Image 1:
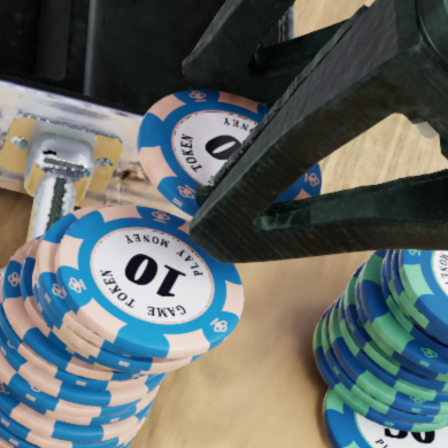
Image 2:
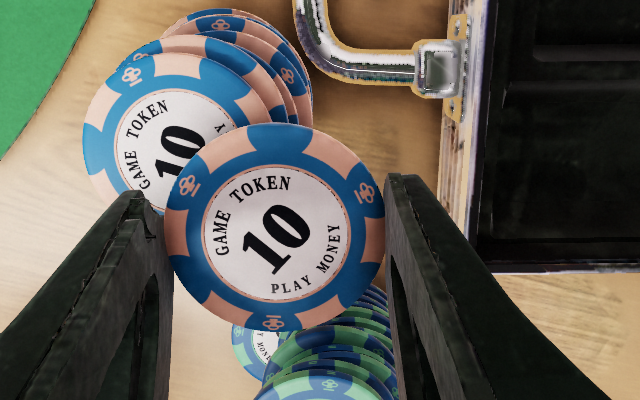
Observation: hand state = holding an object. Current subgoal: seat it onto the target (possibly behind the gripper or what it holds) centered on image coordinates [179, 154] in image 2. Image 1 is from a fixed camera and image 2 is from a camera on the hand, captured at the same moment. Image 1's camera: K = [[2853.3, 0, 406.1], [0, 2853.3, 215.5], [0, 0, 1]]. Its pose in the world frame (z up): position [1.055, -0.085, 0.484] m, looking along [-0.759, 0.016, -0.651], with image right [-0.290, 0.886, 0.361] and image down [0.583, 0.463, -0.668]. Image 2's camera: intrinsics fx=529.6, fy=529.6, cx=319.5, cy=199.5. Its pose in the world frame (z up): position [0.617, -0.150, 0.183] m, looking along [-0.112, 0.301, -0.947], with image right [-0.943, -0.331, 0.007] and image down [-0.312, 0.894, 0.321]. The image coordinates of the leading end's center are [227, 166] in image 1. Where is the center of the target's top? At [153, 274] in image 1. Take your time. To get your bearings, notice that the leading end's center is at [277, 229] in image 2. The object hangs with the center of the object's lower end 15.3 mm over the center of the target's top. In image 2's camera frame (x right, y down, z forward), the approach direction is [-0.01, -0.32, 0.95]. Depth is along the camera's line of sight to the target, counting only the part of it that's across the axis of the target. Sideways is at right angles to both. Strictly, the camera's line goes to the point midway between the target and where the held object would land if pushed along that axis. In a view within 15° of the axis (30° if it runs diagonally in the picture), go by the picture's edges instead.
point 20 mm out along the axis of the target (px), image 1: [183, 209]
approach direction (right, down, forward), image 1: [-0.36, 0.67, 0.65]
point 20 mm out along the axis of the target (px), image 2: [150, 183]
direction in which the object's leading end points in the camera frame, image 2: [-0.04, -0.32, 0.95]
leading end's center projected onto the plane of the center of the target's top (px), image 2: [282, 202]
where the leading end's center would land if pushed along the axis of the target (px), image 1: [204, 215]
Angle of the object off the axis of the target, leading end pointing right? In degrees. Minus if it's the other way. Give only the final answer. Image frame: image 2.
-1.5
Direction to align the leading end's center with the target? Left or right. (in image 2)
left
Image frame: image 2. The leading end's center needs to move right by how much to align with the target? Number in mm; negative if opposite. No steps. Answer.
-23.1
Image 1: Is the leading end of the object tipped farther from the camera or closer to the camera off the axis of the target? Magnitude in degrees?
closer, 1.6°
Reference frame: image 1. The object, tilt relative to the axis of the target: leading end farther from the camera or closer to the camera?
closer
